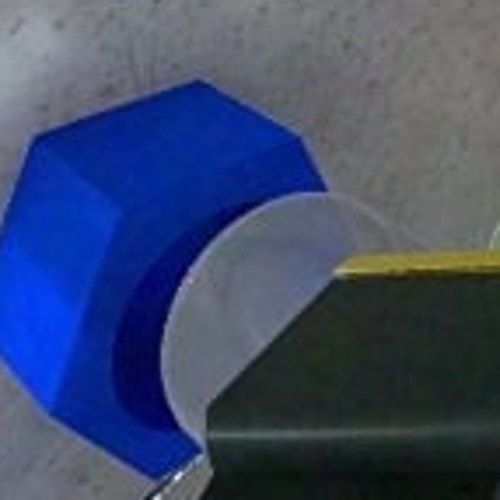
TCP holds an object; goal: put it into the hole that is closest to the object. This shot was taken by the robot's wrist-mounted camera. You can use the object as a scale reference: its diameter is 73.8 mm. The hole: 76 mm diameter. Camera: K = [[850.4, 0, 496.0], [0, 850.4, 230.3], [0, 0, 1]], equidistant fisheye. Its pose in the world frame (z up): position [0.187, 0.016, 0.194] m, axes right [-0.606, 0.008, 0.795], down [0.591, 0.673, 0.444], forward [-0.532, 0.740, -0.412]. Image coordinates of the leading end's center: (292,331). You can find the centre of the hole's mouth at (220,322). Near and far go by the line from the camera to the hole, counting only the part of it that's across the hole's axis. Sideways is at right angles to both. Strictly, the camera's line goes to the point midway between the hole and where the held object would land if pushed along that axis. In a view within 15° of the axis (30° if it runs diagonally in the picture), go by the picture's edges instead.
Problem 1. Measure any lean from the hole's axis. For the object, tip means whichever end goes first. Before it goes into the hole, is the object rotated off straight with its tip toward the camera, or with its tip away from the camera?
It's rotated with its tip away from the camera.

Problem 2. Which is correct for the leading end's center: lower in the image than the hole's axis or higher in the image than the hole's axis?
higher

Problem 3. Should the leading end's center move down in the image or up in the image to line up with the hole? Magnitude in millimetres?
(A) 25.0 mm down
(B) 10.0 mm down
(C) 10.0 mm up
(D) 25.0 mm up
B

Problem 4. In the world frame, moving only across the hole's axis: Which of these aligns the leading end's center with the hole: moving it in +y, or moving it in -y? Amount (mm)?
+y, 18.8 mm

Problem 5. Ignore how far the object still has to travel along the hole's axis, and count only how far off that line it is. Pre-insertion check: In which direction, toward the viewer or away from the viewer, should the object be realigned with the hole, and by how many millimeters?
Away from the viewer, 16.4 mm

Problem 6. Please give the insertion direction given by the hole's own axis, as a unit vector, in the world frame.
[0.00, 0.00, -1.00]

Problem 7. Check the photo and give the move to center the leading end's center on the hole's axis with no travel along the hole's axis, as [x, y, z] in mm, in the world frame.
[4.0, 18.8, 0.0]

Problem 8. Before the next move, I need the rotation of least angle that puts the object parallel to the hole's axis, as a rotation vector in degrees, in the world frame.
[-14, -6, 0]
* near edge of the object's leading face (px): (199,254)
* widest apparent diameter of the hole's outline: 263 px
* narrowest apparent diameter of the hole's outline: 158 px
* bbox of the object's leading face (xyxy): [160, 191, 405, 458]
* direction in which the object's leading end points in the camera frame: [-0.70, -0.33, 0.63]
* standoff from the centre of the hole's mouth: 31.9 mm
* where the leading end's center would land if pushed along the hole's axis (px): (213,271)
